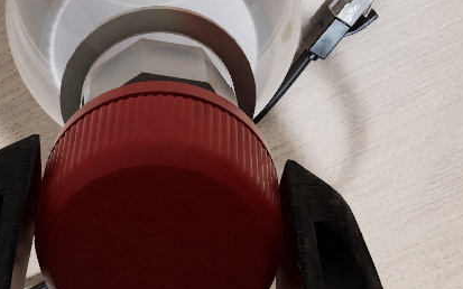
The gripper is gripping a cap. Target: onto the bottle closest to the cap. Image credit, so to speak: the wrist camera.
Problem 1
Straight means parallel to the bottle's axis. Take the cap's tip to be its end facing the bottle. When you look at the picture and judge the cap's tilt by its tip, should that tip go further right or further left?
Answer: The tip should go further left.

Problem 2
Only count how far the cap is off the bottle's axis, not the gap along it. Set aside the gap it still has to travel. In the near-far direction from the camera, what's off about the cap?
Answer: It's too near the camera.

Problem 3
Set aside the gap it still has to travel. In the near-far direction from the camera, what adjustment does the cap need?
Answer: Move it farther from the camera.

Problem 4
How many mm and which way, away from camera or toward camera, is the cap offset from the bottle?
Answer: 3 mm toward the camera.
